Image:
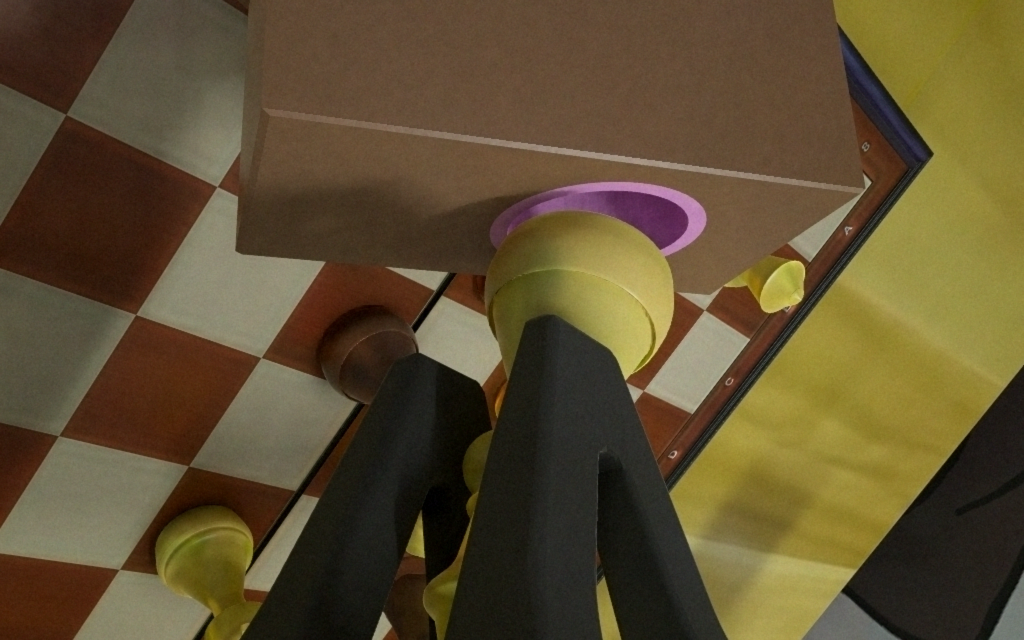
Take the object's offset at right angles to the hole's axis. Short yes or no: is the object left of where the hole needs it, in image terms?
Yes

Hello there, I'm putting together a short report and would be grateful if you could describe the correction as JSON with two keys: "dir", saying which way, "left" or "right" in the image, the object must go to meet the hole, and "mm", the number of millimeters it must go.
{"dir": "right", "mm": 2.3}

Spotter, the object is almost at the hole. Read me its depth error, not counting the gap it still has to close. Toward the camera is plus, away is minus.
+4.6 mm

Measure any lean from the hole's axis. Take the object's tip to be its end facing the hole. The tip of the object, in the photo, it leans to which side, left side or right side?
right

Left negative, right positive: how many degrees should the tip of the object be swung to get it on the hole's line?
-12°

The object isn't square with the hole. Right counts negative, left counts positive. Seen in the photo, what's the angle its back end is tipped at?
12°

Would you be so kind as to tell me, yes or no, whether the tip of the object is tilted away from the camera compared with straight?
Yes

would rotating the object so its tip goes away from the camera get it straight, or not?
no

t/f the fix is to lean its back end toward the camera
false
